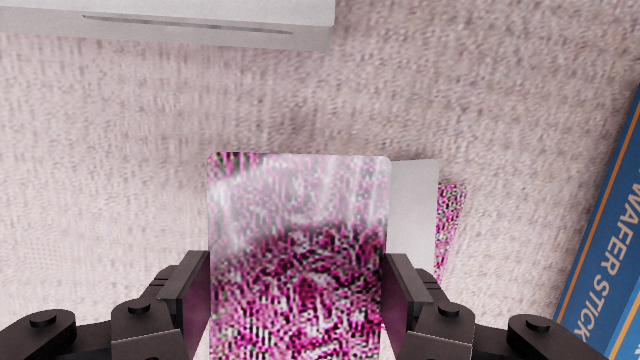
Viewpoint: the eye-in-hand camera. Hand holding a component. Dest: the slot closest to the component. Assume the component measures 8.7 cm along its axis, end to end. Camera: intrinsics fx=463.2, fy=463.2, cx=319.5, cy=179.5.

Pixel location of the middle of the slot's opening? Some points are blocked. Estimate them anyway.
[190, 25]
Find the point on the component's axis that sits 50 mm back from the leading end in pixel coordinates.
[297, 304]
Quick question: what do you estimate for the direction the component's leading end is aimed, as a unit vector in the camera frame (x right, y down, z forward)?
[0.03, -0.98, -0.20]
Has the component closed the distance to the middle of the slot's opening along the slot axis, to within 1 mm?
No
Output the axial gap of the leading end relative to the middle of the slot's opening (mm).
35.0 mm
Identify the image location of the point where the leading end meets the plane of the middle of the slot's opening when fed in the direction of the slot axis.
[306, 41]
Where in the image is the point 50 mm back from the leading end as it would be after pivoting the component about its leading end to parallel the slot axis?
[291, 317]
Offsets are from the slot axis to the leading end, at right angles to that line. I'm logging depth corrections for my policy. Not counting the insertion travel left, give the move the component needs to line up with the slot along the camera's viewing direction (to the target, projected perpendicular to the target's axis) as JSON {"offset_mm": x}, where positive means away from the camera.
{"offset_mm": -3.3}
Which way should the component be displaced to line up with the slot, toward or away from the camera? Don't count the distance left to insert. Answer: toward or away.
toward
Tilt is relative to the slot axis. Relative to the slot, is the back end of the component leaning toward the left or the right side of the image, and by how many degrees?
Toward the right side, 3 degrees
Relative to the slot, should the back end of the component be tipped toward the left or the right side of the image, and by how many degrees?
Toward the left side, 3 degrees
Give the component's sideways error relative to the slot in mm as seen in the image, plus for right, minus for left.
+34.5 mm
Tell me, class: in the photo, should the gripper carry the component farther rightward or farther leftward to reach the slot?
It should carry it farther leftward.
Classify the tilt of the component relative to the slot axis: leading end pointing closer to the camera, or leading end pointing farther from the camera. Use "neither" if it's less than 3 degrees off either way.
Closer
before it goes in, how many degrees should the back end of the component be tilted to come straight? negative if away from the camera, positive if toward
+13°
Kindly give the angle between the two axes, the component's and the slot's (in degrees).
13 degrees
